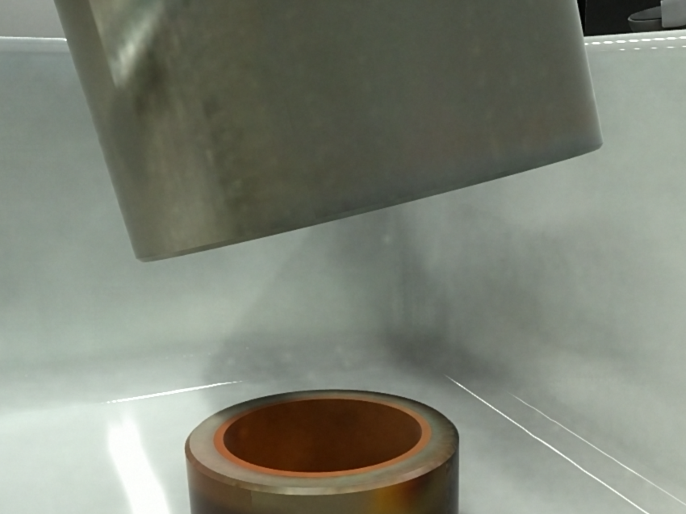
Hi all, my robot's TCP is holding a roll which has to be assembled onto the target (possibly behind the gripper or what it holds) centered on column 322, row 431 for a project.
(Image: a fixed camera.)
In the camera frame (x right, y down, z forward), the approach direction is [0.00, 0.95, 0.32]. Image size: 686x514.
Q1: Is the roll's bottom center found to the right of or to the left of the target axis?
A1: right
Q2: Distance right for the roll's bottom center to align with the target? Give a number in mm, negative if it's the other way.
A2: -10.5
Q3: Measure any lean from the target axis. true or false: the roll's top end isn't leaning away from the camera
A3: false
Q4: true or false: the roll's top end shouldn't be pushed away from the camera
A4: true
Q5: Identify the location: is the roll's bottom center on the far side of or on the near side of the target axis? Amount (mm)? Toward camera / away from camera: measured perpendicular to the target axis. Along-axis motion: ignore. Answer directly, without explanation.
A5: far side, 21.7 mm
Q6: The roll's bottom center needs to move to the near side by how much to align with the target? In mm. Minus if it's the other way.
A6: 21.7
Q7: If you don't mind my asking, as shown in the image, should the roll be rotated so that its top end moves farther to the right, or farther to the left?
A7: Its top end should move 13.0° farther to the right.
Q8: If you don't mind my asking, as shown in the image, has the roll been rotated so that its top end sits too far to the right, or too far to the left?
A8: Its top end sits 13.0° too far to the left.
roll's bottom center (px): (374, 202)
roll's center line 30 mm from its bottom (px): (331, 35)
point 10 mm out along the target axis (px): (320, 377)
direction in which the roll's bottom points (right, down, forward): [0.23, 0.94, 0.23]
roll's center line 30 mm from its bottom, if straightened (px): (370, 29)
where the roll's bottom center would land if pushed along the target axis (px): (378, 390)
